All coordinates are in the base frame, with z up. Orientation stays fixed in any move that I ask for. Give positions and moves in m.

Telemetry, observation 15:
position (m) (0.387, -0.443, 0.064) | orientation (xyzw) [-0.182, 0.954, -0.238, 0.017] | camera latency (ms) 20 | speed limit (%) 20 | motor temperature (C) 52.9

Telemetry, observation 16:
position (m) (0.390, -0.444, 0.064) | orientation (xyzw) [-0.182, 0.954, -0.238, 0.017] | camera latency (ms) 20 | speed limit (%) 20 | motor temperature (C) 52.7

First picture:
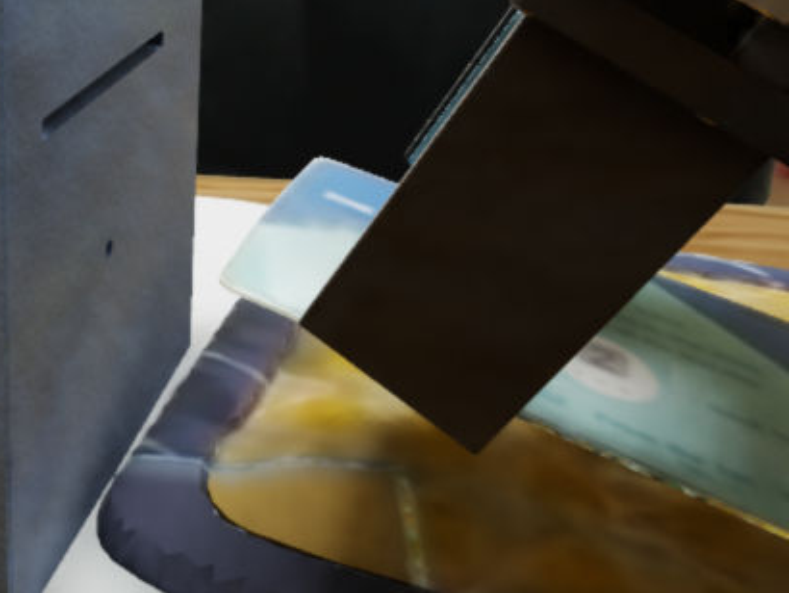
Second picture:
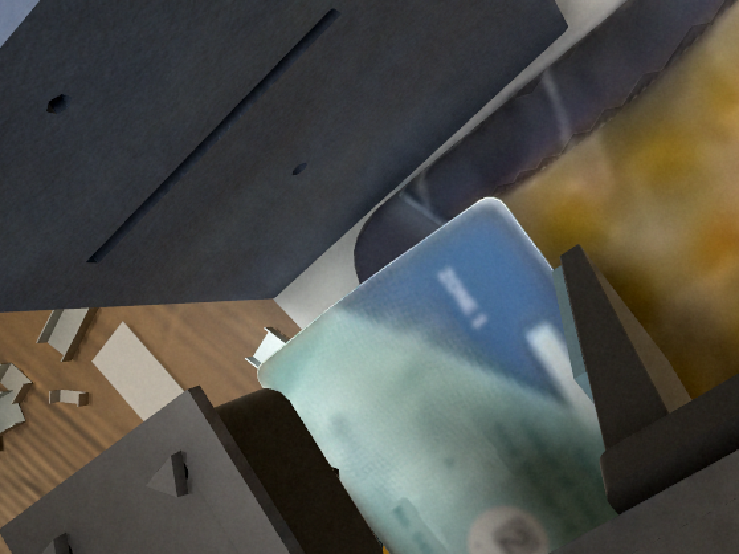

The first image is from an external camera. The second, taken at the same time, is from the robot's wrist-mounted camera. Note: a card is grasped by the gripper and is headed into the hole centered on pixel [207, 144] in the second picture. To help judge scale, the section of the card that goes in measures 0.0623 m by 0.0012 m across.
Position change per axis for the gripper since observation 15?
(0.003, -0.001, 0.000)
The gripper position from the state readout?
(0.390, -0.444, 0.064)
